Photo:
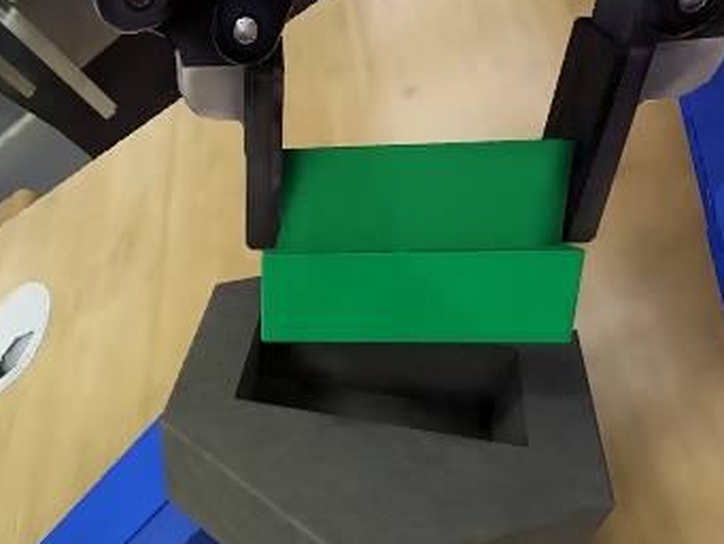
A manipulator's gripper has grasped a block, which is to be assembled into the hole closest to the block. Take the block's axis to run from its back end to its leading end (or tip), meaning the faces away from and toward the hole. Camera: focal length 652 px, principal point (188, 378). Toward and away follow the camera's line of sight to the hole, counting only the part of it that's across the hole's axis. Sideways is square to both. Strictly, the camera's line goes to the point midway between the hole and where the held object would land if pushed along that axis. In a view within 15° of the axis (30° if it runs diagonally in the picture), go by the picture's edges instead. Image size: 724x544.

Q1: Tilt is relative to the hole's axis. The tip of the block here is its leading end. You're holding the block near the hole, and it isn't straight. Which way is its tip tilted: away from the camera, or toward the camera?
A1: toward
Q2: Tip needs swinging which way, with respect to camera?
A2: Away from the camera.
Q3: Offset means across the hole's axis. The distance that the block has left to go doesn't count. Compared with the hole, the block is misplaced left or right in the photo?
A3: Right
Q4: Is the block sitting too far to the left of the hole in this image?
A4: No
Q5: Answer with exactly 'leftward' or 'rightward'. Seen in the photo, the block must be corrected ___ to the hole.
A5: leftward
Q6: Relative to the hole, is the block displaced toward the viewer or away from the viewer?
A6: Away from the viewer
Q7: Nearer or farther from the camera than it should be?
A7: farther
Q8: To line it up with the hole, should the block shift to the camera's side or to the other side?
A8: the camera's side
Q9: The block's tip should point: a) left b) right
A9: a
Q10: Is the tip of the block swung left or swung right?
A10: It's swung right.
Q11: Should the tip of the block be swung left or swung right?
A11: It should be swung left.
